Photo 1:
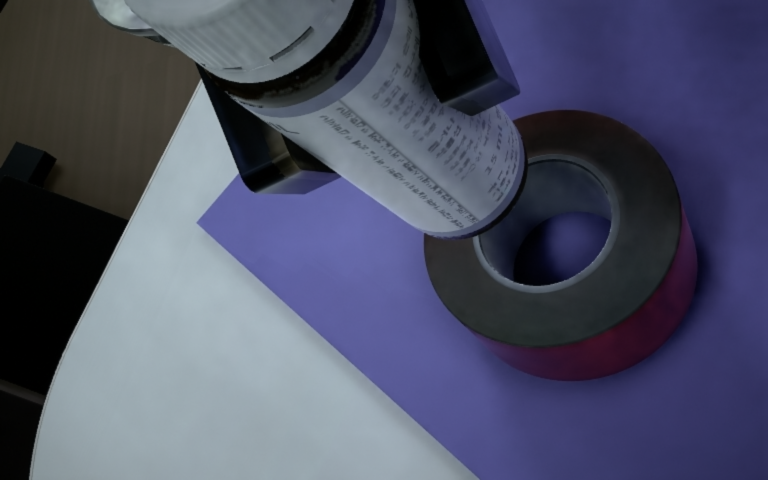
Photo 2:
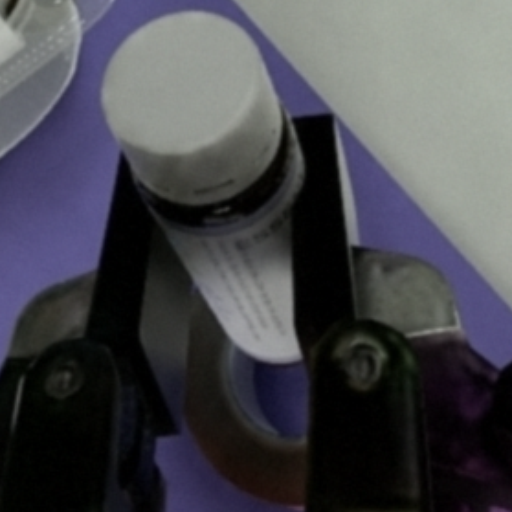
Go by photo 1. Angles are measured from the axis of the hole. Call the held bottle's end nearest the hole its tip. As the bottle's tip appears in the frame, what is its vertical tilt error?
Tip tilted up

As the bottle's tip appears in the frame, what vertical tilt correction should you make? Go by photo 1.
Tip tilted down

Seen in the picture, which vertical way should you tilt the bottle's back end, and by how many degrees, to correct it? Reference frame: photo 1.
Up, 9°

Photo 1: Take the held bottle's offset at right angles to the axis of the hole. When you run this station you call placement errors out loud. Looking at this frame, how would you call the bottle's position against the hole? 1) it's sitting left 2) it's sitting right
1

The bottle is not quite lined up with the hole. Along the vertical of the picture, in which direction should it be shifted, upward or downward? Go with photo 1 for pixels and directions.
Upward

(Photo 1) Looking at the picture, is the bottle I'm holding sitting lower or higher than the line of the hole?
lower

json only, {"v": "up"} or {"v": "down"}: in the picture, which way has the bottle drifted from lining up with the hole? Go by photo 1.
{"v": "down"}
